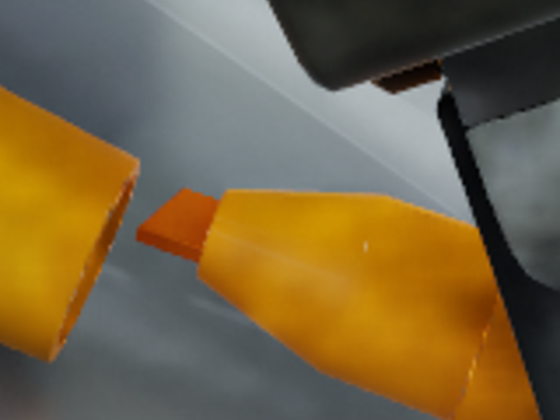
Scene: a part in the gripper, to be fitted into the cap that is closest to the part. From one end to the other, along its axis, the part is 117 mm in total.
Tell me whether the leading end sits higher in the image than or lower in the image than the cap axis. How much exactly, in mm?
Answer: higher, 4.6 mm
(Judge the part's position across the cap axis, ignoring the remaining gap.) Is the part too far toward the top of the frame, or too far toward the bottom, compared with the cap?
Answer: Too far toward the top
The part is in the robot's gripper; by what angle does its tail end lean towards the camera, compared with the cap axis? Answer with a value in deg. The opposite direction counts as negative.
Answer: 1.9
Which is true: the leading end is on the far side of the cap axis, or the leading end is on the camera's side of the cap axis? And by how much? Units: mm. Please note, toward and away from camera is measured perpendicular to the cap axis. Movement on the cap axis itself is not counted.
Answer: Can't tell exactly from this view: probably between 3.0 mm to the camera's side and 12.0 mm to the far side. I'd look again from closer, or from another side.
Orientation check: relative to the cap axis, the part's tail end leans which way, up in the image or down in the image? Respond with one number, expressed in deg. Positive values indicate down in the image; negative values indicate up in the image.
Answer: -4.8
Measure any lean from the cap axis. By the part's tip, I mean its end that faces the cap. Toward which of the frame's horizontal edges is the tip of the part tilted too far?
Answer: Toward the bottom edge
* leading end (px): (143, 215)
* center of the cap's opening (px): (95, 262)
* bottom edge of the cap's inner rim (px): (57, 349)
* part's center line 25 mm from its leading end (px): (464, 332)
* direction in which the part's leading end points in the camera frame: [-0.94, -0.33, -0.08]
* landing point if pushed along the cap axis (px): (124, 206)
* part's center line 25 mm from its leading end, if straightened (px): (452, 358)
